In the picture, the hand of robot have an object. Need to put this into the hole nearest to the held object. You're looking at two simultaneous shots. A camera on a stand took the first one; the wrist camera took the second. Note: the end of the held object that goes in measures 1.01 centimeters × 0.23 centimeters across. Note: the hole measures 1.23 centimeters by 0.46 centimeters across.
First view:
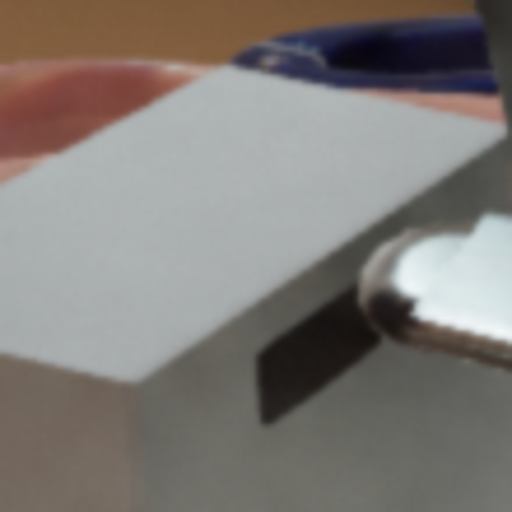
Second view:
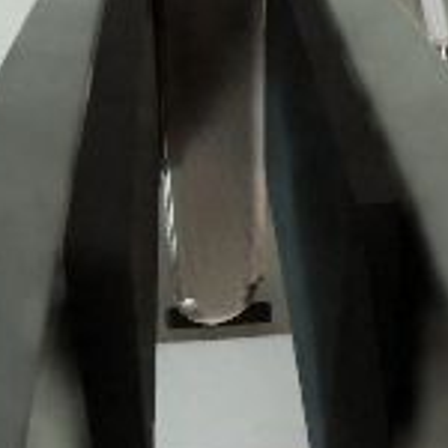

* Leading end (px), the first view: (369, 261)
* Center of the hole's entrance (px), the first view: (322, 347)
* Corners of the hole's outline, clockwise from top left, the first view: (255, 353), (381, 265), (384, 342), (260, 434)
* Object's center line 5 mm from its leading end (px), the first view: (458, 281)
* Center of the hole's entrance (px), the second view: (219, 315)
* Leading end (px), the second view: (220, 322)
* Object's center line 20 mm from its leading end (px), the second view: (210, 151)
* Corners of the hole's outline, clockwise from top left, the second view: (165, 307), (271, 300), (276, 321), (165, 329)
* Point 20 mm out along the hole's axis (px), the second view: (213, 156)
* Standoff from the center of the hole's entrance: 3 mm
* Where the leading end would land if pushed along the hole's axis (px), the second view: (220, 342)
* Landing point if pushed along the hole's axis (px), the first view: (320, 250)

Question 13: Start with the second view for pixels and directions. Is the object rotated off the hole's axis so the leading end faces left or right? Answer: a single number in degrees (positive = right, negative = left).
1

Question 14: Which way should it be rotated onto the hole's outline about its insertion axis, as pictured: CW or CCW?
CW

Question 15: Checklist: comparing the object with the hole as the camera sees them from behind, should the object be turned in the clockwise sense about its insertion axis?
Yes

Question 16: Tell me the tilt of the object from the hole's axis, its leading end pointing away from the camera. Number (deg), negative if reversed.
-1

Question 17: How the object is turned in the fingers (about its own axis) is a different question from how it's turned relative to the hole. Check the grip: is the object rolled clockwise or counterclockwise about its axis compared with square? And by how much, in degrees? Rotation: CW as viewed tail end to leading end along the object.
Counterclockwise, 18°

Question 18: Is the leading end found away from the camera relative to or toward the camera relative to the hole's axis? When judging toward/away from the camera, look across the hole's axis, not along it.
Toward

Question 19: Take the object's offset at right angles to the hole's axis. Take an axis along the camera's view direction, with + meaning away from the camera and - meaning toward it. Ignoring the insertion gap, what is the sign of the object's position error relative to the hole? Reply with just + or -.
-
